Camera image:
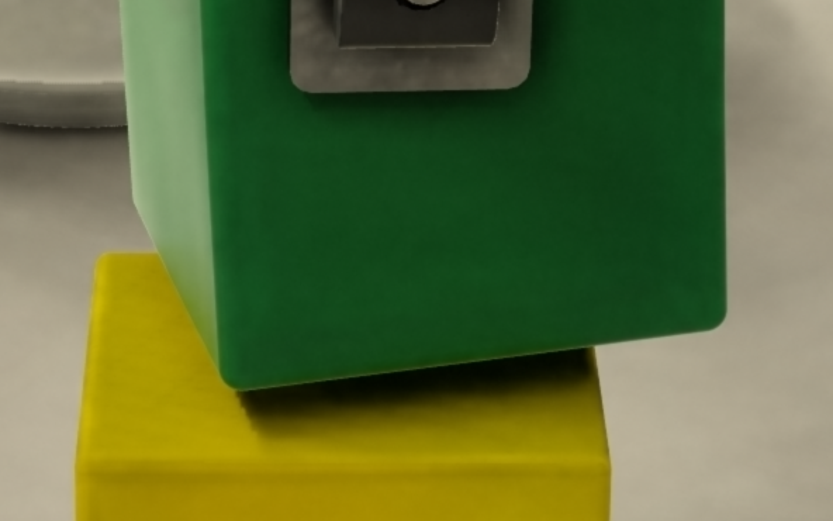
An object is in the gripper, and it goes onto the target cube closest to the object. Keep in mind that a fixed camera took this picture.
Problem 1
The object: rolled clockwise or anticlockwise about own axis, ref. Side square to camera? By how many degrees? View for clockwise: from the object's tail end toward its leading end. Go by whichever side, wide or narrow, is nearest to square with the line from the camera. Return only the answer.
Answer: 13 deg anticlockwise
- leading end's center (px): (421, 271)
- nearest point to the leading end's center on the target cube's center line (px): (342, 303)
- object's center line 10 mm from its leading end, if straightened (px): (422, 177)
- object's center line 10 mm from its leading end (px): (417, 176)

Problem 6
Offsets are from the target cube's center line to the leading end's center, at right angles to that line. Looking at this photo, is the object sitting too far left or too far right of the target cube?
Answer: It's sitting too far right.

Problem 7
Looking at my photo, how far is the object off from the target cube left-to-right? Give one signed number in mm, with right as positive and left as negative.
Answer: +7.6 mm
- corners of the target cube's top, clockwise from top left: (94, 247), (584, 249), (614, 461), (70, 460)
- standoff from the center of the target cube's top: 4.8 mm
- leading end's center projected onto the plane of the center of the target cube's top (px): (420, 316)
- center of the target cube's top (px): (341, 349)
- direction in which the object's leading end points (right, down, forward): [0.03, 0.94, 0.35]

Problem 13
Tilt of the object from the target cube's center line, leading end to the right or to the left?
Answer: right

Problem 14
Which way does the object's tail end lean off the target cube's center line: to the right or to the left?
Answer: left

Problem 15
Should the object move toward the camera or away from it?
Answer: toward

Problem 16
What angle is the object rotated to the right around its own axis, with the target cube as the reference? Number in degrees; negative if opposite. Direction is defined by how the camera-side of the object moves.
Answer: 12

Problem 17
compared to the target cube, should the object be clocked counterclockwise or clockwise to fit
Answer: clockwise
